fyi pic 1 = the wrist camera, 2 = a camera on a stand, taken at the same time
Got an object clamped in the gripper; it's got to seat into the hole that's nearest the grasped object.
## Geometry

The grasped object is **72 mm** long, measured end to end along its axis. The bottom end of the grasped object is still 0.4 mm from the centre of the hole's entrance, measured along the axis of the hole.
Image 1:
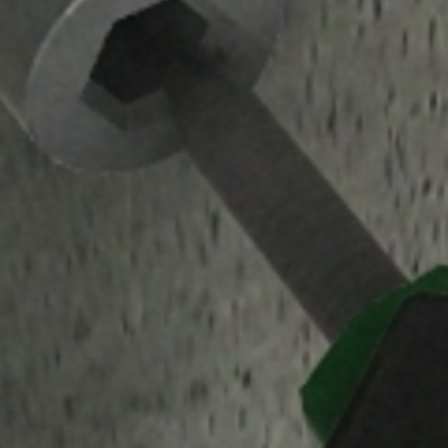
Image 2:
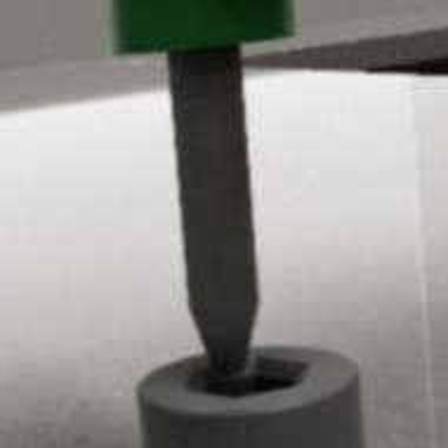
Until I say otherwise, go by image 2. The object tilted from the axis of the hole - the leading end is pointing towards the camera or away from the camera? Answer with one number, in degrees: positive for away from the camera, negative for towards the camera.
-1
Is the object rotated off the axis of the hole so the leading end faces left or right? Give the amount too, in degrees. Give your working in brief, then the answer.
Leading end at (229, 372)
30 mm back along its center line: (205, 68)
If it were straight, that would be at (197, 69)
The difference has a component of 7.7 px right
At about 10.64 px/mm, that's 7.7 / 10.64 = 0.7 mm
Its rear end leans asin(0.7 / 30) = 1° that way, so its leading end points left
Answer: 1° left
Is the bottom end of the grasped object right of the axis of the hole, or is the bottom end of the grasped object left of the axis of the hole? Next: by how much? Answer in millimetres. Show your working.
Leading end at (229, 372), hole at (245, 376)
Gap along the axis ≈ 0.4 mm
Pushed straight in, it lands at (229, 375)
Its miss has a component of 16.2 px left
Scale that way ≈ 10.13 px/mm
Offset = 16.2 / 10.13 = 1.6 mm
Answer: 1.6 mm left
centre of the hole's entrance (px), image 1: (160, 61)
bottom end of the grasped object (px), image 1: (178, 69)
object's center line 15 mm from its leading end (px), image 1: (277, 194)
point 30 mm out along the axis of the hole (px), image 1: (380, 319)
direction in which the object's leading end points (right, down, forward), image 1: [-0.59, -0.59, 0.55]
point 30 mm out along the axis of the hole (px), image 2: (214, 71)
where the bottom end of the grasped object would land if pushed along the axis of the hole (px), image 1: (175, 66)
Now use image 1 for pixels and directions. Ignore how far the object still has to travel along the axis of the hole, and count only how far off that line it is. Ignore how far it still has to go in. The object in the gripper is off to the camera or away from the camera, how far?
Away from the camera, 1.7 mm.
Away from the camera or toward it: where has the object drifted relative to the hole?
Away from it
